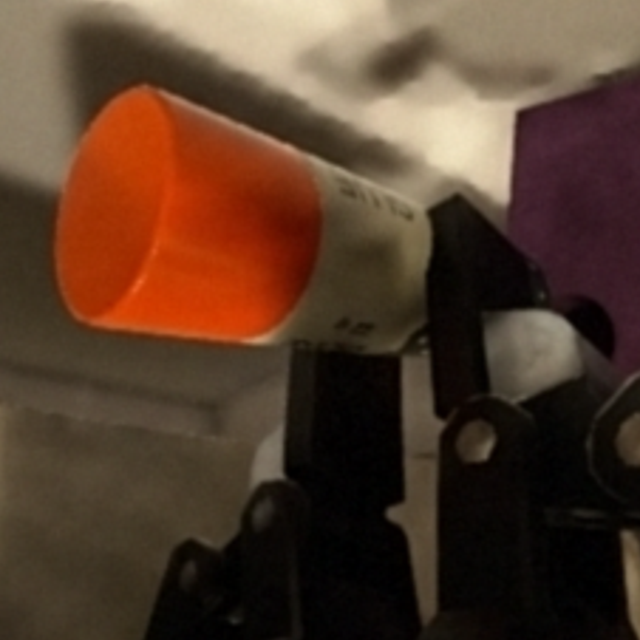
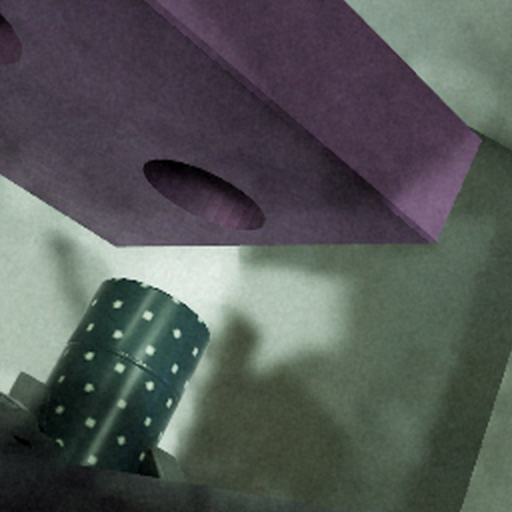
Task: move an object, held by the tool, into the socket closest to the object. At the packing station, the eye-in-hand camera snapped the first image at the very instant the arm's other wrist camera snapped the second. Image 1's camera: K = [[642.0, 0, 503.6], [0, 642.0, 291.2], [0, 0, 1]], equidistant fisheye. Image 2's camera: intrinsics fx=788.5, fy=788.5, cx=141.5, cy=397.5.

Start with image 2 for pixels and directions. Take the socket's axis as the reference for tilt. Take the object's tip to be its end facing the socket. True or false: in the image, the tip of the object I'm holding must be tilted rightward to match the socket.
False

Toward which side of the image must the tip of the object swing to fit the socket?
Left

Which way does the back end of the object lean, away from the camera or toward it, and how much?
Toward the camera, 11 degrees.

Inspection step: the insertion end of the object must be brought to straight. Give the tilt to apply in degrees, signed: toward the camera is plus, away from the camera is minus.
11°

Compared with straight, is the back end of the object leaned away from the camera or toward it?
Toward the camera

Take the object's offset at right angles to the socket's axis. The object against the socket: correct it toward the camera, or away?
toward the camera

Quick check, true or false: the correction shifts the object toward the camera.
True

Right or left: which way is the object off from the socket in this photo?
It's off to the right.

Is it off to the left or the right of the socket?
right
